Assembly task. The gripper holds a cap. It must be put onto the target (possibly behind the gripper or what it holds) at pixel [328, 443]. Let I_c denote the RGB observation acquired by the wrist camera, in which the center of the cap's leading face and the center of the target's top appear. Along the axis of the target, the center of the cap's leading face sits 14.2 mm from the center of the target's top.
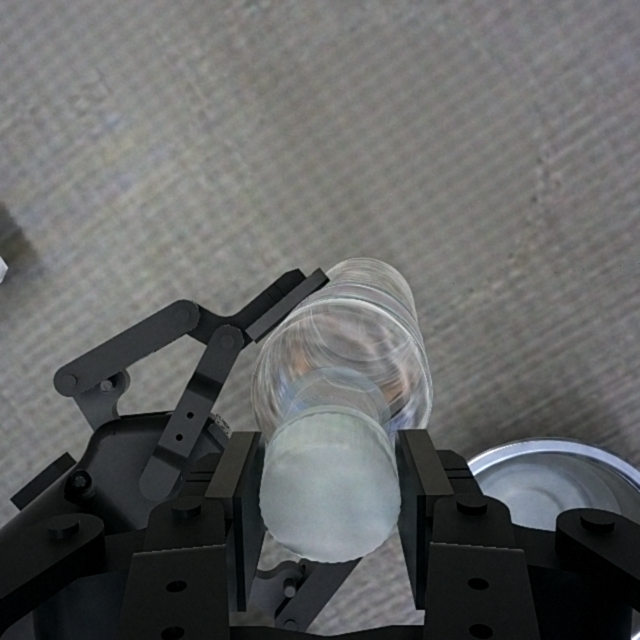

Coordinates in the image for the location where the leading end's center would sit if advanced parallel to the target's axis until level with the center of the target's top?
(334, 443)
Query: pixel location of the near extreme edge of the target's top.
(338, 396)
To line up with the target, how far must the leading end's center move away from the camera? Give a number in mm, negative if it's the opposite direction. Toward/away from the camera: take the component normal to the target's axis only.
+0.4
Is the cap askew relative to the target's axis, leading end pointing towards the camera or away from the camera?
towards
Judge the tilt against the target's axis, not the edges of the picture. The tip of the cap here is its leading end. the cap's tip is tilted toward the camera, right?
yes
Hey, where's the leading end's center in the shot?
(330, 465)
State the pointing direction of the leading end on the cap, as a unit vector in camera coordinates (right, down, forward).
[0.03, -0.32, 0.95]
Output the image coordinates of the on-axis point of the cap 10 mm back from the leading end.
(329, 489)
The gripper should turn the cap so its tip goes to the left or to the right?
So the tip goes to the right.
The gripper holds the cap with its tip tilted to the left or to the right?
The tip is tilted to the left.
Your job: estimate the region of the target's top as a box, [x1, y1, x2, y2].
[278, 395, 378, 489]
